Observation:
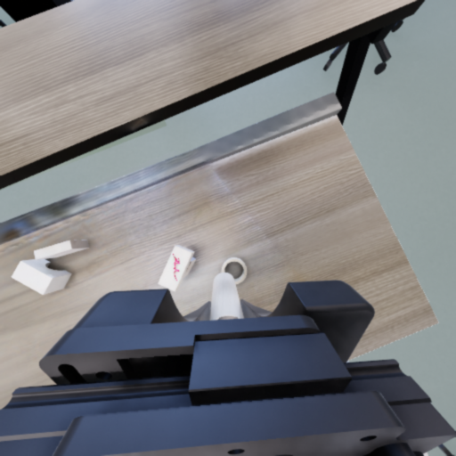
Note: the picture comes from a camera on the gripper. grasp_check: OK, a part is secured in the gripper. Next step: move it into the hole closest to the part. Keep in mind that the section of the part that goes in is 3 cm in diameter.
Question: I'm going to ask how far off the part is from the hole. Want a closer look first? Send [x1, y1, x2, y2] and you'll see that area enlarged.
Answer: [150, 230, 260, 340]
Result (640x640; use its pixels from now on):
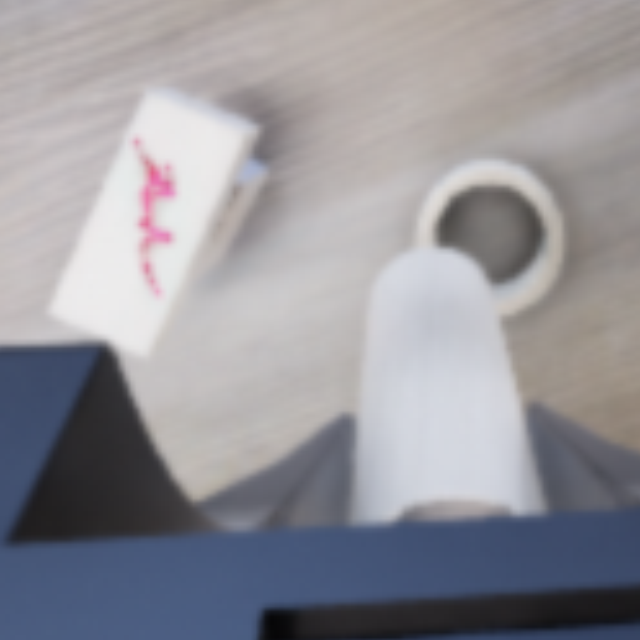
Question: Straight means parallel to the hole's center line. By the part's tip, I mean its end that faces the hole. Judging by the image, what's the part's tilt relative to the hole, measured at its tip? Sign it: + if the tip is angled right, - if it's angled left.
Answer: -4°
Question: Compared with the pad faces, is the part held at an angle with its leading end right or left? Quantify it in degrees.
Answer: 0°
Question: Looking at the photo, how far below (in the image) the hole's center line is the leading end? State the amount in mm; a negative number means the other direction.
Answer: 7
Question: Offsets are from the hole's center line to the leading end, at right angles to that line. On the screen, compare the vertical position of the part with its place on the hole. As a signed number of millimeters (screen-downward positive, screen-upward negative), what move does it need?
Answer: -7 mm
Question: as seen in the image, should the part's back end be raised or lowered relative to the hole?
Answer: it should be raised.
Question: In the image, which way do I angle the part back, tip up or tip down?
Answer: Tip down
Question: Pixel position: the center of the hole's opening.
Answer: (489, 241)
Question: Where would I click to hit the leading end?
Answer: (432, 307)
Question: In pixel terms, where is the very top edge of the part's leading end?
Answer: (432, 246)
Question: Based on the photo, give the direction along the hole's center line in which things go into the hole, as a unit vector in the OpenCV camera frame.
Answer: [0.02, 0.07, 1.00]
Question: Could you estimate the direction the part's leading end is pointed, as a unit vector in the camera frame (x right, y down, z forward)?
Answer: [-0.05, -0.05, 1.00]
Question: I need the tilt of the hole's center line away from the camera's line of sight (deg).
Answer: 13
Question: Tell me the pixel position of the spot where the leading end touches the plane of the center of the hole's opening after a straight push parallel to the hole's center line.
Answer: (437, 267)
